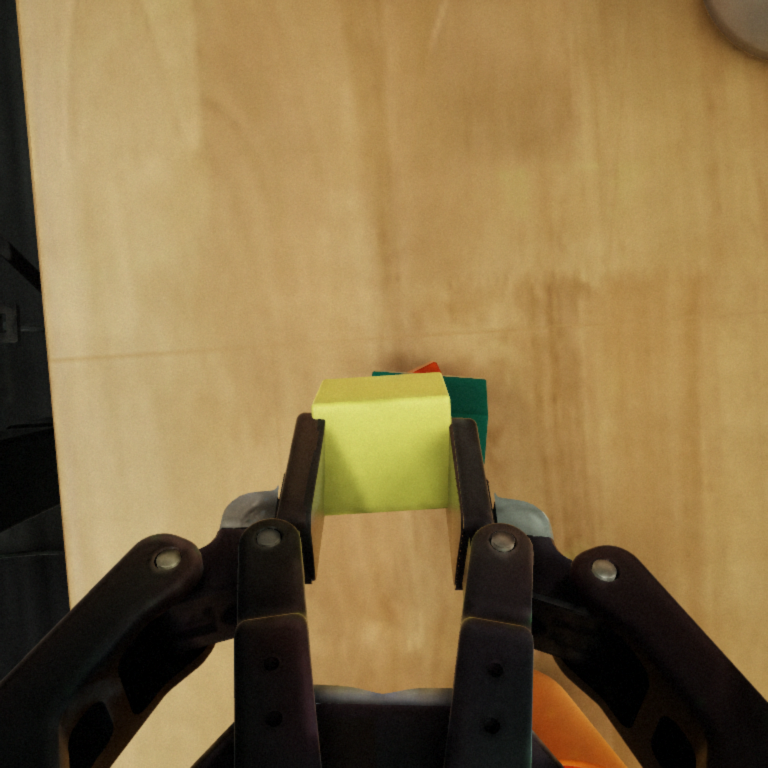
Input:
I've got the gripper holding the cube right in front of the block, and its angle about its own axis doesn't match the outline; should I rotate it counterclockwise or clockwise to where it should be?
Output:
Rotate it 8° clockwise.

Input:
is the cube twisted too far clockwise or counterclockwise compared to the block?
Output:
counterclockwise

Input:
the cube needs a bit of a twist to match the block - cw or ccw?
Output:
cw

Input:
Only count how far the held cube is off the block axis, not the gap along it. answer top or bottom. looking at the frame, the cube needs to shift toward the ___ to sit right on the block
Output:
bottom

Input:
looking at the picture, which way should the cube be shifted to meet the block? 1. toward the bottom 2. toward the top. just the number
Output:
1

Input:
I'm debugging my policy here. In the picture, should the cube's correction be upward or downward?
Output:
Downward

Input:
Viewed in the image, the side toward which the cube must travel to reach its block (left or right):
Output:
Right

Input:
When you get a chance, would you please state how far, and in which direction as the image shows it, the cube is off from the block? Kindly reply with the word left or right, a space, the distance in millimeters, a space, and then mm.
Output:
left 12.9 mm

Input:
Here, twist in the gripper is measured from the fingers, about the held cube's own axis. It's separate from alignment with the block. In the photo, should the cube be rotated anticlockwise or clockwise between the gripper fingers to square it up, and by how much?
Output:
It should be rotated 5° clockwise between the fingers.

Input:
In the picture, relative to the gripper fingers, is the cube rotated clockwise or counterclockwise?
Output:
It's rotated counterclockwise.

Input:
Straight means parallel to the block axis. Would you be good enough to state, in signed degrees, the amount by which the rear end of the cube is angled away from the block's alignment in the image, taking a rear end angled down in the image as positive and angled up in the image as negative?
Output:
+2°

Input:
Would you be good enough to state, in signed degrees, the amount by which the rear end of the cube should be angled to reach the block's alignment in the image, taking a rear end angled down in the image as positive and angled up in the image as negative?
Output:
-2°

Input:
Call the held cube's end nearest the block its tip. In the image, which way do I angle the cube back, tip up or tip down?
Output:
Tip down
